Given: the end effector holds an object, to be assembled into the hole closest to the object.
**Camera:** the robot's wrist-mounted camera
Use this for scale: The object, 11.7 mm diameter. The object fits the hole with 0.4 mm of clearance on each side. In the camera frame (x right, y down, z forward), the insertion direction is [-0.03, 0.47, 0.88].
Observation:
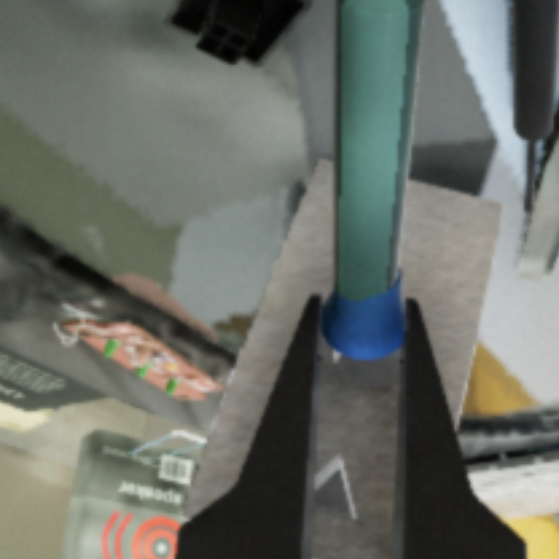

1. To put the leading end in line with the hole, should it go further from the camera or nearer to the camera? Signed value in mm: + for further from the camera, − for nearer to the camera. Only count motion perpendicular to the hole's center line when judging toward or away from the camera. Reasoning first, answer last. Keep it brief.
Leading end at (364, 329), hole at (371, 350)
Gap along the axis ≈ 18.4 mm
Pushed straight in, it lands at (360, 375)
Its miss has a component of 25.8 px nearer to the camera
Scale that way ≈ 5.72 px/mm
Offset = 25.8 / 5.72 = 4.5 mm
Answer: 4.5
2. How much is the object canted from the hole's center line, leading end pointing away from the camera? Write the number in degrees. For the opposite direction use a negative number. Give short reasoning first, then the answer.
Leading end at (364, 329)
30 mm back along its center line: (374, 145)
If it were straight, that would be at (375, 198)
The difference has a component of 57.4 px further from the camera
At about 7.97 px/mm, that's 57.4 / 7.97 = 7.2 mm
Its tail end leans asin(7.2 / 30) = 14° that way, so its leading end points nearer to the camera
Answer: -14
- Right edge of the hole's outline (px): (409, 354)
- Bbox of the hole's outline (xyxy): [333, 316, 408, 386]
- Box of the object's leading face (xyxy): [321, 296, 406, 364]
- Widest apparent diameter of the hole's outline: 76 px
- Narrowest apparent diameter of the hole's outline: 70 px
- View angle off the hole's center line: 22 deg
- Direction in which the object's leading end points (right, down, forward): [-0.03, 0.67, 0.74]
